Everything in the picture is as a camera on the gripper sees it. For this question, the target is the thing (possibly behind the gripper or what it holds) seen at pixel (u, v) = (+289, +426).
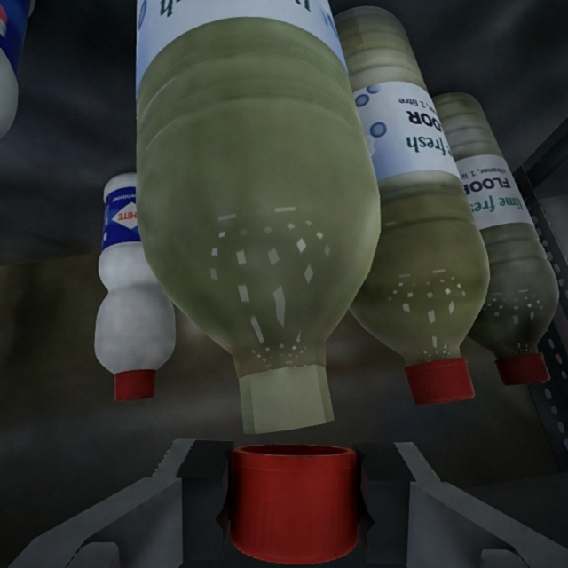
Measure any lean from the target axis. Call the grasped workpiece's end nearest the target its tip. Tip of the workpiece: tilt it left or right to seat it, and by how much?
Left by 9°
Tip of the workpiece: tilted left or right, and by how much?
Right by 9°
